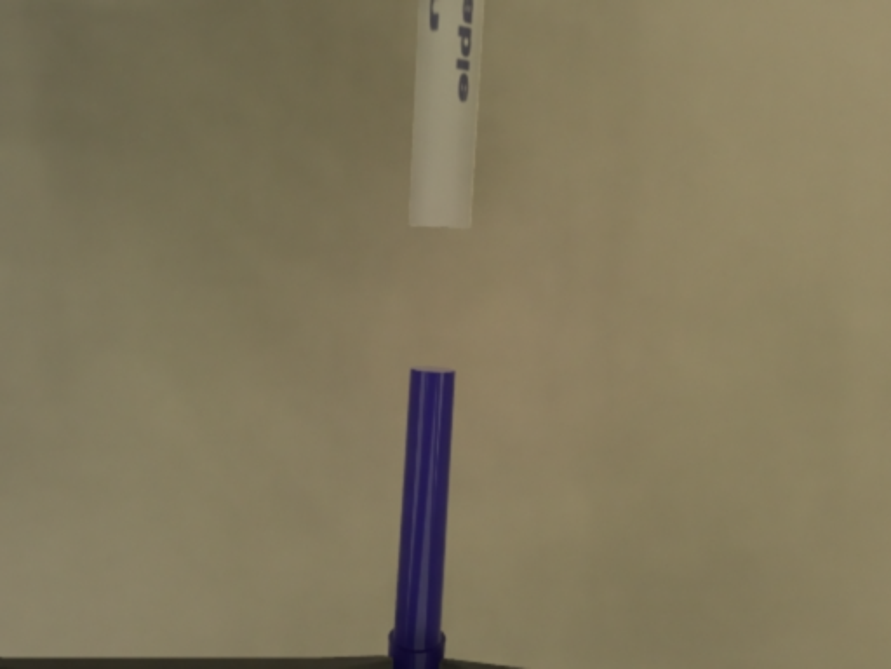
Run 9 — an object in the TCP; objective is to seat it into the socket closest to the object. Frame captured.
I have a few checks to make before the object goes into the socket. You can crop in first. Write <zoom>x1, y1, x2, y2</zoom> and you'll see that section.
<zoom>140, 90, 630, 580</zoom>
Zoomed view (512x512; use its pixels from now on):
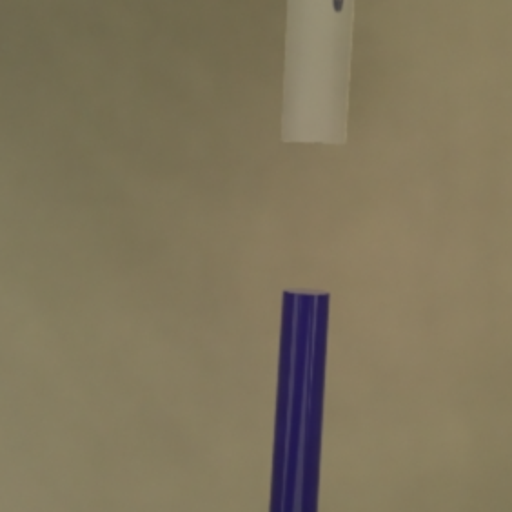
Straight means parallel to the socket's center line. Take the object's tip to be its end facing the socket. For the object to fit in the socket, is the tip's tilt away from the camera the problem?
Yes
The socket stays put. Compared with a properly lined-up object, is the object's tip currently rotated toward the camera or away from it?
The tip is rotated 5° away from the camera.
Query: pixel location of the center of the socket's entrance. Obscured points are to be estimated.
(313,142)
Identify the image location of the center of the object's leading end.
(306,291)
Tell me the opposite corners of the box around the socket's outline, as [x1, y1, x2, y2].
[286, 141, 340, 144]
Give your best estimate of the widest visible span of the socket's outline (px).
54 px
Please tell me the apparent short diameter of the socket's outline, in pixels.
0 px
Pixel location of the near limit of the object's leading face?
(306,294)
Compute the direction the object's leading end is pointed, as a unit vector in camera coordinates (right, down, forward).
[0.06, -1.00, -0.06]
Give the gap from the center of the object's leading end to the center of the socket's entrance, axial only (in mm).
18.5 mm
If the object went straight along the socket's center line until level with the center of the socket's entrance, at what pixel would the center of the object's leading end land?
(314,142)
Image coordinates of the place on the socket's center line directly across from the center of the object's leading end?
(305,285)
